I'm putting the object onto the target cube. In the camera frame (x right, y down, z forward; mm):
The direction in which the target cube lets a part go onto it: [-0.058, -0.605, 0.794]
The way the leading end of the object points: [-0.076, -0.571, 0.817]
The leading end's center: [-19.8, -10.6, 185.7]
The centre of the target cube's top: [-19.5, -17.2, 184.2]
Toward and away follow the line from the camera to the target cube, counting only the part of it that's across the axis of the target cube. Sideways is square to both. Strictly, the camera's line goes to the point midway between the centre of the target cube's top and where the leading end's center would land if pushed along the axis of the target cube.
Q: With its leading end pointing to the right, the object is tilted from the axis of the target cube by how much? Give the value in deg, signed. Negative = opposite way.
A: -1
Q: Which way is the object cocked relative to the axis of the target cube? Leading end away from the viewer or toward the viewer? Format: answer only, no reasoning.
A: away
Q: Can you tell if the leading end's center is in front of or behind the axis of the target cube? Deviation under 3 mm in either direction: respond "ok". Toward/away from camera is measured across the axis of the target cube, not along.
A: behind
